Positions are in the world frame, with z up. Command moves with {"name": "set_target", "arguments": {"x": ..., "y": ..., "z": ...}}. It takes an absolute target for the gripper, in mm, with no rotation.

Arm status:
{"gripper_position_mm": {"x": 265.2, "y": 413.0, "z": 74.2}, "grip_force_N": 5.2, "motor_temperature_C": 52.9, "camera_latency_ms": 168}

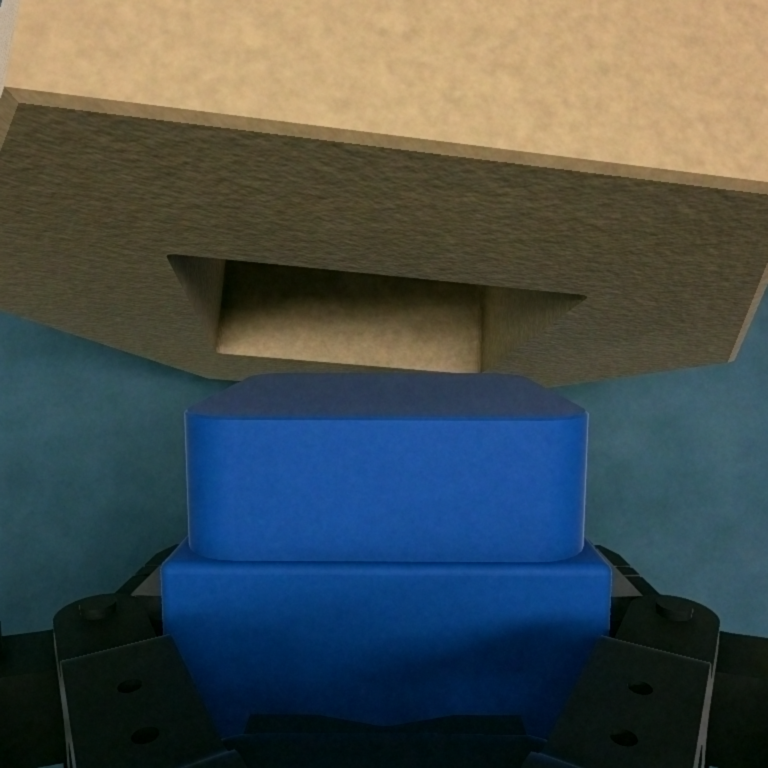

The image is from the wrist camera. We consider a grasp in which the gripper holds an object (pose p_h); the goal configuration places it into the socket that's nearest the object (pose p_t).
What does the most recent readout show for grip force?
5.2 N
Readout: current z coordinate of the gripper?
74.2 mm
